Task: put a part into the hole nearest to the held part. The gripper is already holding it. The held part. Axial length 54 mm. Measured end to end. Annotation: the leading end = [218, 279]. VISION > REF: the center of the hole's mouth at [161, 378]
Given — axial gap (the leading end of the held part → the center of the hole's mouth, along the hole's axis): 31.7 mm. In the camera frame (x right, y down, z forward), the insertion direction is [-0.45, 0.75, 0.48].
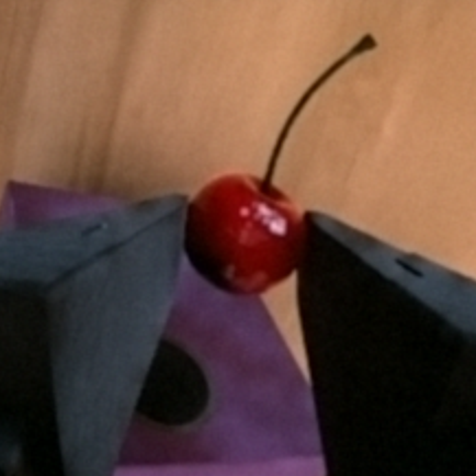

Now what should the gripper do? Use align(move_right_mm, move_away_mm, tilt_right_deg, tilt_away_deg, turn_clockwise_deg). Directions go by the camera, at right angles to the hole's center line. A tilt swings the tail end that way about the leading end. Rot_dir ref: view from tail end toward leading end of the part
align(0.0, 2.2, 1, -8, 0)
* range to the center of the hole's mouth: 14.5 cm
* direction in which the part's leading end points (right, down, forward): [-0.47, 0.81, 0.35]
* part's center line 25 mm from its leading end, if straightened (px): [279, 174]
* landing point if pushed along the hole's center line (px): [157, 384]
